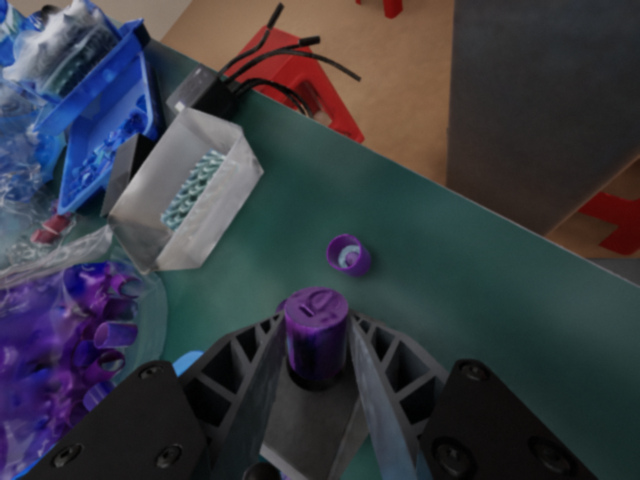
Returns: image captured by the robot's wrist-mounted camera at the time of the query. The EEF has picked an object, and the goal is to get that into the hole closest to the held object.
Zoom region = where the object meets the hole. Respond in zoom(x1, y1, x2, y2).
zoom(270, 300, 400, 430)
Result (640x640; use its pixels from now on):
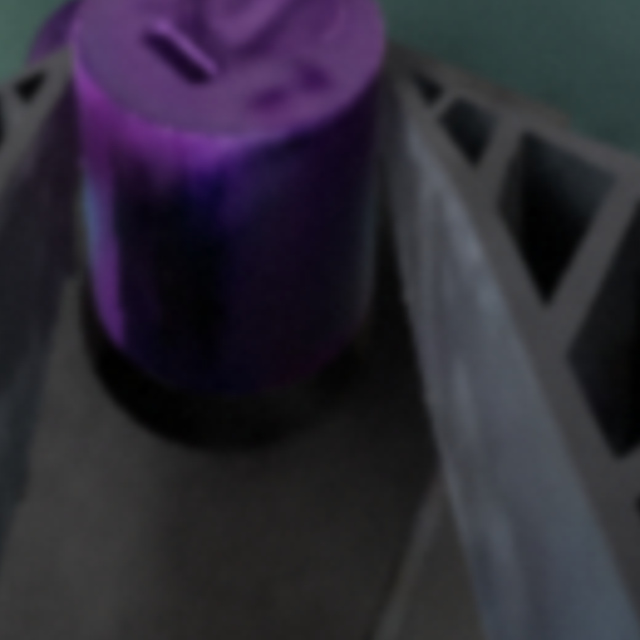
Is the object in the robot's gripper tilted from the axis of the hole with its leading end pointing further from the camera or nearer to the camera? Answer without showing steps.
Nearer
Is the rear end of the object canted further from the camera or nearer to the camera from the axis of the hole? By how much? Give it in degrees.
Further, 11°
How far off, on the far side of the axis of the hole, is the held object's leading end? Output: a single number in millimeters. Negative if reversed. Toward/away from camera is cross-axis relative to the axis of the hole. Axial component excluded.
0
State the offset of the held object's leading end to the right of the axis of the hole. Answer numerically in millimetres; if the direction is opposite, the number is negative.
1
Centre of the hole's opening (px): (226, 293)
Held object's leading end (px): (232, 267)
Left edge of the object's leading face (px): (93, 271)
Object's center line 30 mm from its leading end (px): (228, 23)
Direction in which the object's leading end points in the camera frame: [0.01, 0.91, 0.41]
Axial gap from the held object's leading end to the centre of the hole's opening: 4 mm
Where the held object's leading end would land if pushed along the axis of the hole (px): (233, 289)
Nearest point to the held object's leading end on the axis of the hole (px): (225, 271)
